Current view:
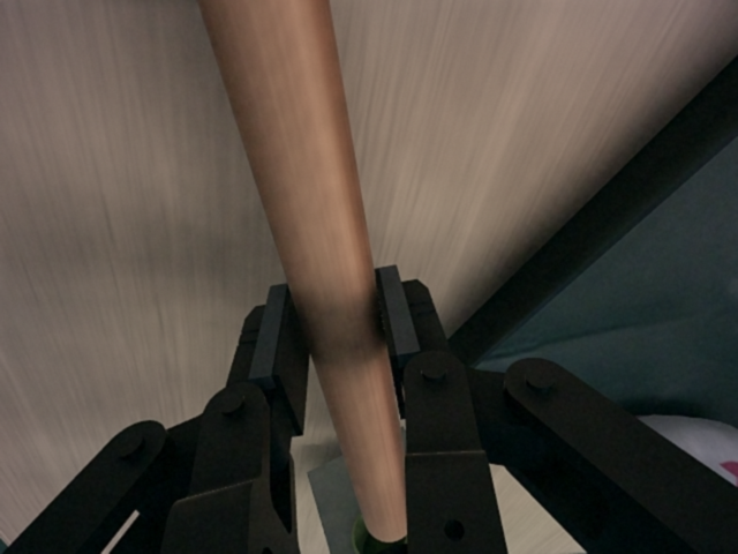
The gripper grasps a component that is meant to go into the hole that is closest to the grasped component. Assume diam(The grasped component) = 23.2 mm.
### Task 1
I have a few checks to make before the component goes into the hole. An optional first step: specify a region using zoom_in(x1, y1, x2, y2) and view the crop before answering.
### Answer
zoom_in(300, 344, 510, 554)
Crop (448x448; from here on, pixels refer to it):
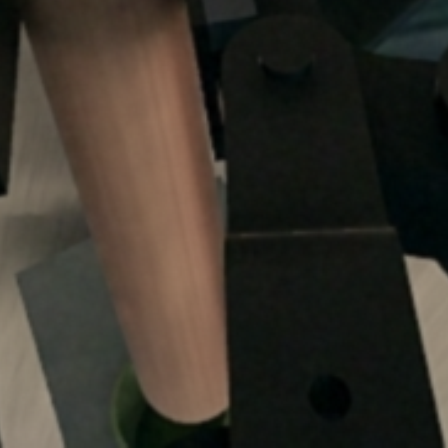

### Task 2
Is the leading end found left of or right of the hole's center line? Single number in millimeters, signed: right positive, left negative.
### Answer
+7.0

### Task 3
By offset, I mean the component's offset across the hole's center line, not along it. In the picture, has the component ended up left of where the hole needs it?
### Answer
No

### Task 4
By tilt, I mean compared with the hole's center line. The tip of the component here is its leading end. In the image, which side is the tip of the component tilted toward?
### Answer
Left

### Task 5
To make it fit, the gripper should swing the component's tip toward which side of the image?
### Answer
Right

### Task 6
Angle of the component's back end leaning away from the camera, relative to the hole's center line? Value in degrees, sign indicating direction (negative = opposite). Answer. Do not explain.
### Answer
+3.3

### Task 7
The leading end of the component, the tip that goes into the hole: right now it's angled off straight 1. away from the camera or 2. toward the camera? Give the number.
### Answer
2

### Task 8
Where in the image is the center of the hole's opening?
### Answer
(170, 403)

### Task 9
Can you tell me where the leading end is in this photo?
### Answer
(191, 365)

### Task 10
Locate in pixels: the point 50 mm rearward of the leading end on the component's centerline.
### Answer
(159, 233)

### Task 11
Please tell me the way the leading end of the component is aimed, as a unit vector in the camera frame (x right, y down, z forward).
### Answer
[0.14, 0.81, 0.57]

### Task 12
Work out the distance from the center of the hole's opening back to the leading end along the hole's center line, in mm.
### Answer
17.9 mm

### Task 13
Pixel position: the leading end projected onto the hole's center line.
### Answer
(158, 372)

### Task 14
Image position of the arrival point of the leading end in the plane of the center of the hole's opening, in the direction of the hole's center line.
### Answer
(201, 396)
